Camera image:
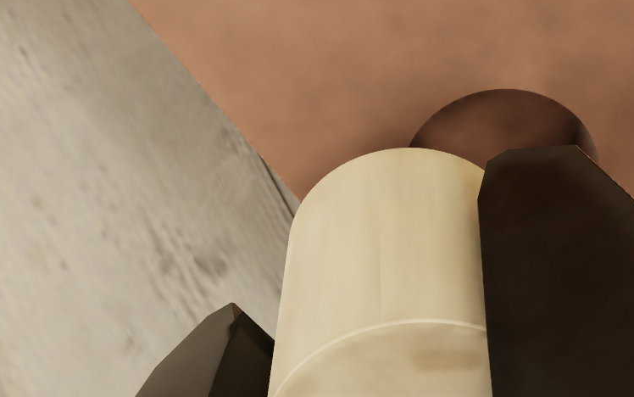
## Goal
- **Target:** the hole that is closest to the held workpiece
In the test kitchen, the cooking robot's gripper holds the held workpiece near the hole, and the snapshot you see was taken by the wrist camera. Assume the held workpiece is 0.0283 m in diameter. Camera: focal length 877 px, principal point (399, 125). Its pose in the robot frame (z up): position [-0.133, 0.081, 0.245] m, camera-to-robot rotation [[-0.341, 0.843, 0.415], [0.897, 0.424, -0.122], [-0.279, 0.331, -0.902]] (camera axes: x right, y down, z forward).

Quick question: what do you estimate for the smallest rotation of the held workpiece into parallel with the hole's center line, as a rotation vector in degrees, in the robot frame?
[2, -1, 0]

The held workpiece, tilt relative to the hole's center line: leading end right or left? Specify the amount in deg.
1 deg left

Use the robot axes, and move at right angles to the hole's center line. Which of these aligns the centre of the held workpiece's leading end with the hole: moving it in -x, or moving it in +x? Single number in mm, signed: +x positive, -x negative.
-0.8

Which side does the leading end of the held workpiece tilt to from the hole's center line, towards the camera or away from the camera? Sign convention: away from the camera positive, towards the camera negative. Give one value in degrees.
-2

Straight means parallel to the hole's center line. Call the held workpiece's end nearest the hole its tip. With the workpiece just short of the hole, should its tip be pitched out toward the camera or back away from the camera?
Back away from the camera

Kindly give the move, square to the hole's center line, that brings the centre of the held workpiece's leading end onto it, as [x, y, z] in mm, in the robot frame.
[-0.8, 14.1, -4.5]

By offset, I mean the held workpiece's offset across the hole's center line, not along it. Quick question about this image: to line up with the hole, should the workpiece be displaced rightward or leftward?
It should be displaced rightward.

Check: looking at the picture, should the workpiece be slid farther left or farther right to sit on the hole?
Farther right

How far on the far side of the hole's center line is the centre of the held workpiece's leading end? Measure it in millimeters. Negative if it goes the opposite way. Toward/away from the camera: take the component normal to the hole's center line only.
-6.1

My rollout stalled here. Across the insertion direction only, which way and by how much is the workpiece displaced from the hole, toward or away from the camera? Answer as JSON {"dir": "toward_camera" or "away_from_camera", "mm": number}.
{"dir": "toward_camera", "mm": 6.1}

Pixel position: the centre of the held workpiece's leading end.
(406, 247)

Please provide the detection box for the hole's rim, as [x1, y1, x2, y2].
[401, 89, 599, 261]

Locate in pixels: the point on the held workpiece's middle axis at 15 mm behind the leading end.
(412, 331)

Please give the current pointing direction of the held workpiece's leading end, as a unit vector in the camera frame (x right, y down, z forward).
[-0.03, -0.47, 0.88]

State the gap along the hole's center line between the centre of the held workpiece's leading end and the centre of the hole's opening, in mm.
24.0

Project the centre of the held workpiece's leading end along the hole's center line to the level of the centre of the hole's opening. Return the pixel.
(404, 154)
